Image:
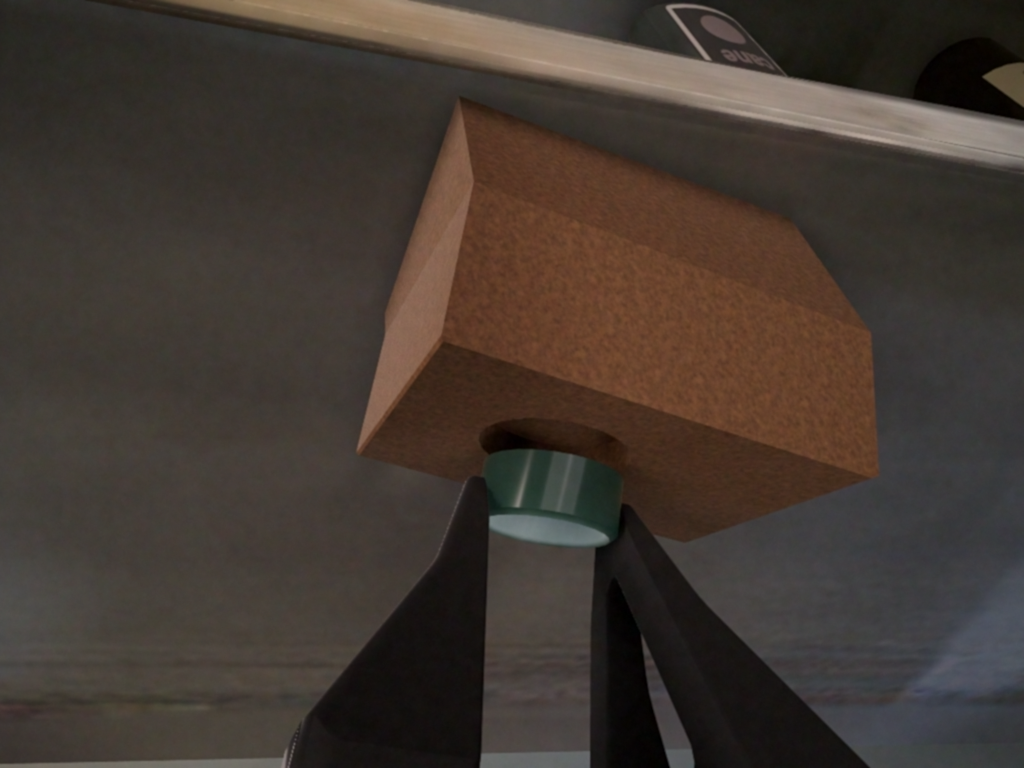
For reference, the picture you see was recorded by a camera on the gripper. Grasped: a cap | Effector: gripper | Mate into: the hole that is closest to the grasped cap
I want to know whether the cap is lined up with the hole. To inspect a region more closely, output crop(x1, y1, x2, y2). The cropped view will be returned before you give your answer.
crop(460, 340, 710, 590)
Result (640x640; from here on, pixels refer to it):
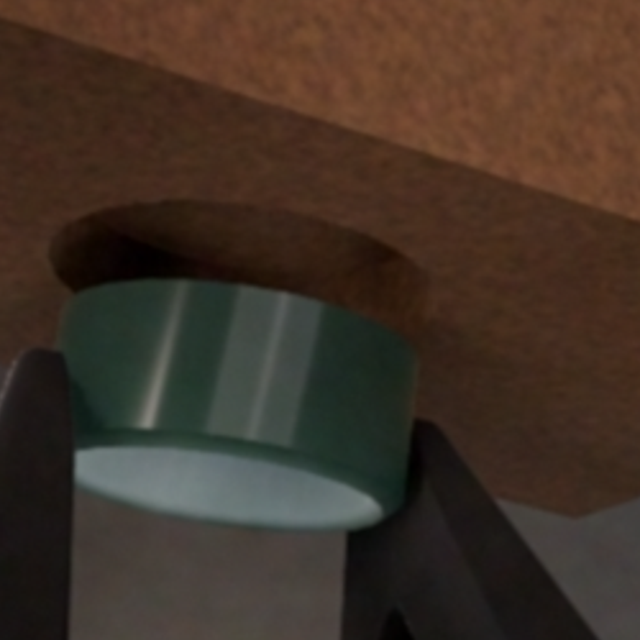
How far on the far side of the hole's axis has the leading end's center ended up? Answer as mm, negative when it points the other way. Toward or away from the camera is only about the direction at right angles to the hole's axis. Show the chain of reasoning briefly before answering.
Leading end at (238, 340), hole at (241, 282)
Gap along the axis ≈ 2.7 mm
Pushed straight in, it lands at (242, 308)
Its miss has a component of 24.8 px further from the camera
Scale that way ≈ 4.73 px/mm
Offset = 24.8 / 4.73 = 5.2 mm
Final answer: 5.2
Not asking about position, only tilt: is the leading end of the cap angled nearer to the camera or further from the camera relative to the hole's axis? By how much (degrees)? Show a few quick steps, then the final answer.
Leading end at (238, 340)
10 mm back along its center line: (220, 466)
If it were straight, that would be at (222, 464)
The difference has a component of 2.6 px further from the camera
At about 3.84 px/mm, that's 2.6 / 3.84 = 0.7 mm
Its rear end leans asin(0.7 / 10) = 4° that way, so its leading end points nearer to the camera
Final answer: 4 degrees nearer
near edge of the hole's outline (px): (251, 204)
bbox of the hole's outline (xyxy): [47, 199, 437, 353]
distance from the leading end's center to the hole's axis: 5.3 mm
